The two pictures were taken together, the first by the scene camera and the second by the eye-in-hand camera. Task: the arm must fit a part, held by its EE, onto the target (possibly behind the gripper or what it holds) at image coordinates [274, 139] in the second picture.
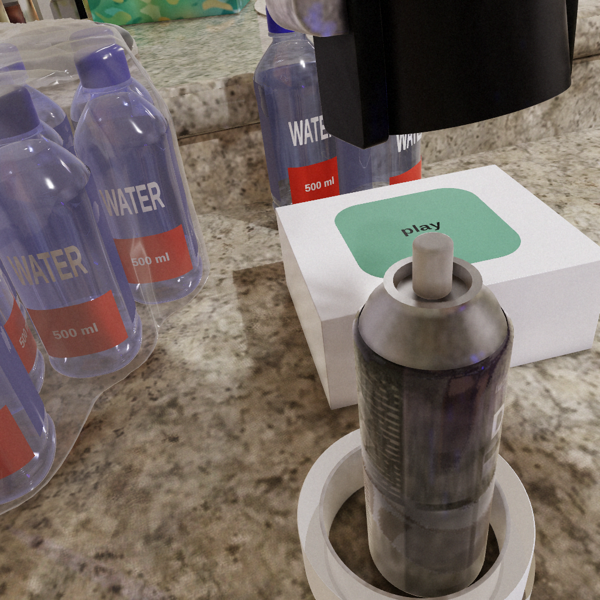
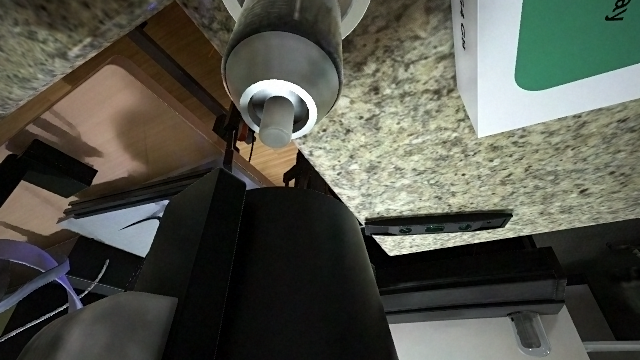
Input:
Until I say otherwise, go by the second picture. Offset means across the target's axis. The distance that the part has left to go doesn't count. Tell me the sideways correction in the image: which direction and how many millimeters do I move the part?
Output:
Left, 5.3 mm
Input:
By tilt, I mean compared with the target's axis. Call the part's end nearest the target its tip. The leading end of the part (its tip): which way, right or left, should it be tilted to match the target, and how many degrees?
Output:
Right, 7°
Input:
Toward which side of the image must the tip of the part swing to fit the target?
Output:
Right
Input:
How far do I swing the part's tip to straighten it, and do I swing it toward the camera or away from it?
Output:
12°, toward the camera
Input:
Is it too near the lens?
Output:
No
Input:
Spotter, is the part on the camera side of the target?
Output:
No
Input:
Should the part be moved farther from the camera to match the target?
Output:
No
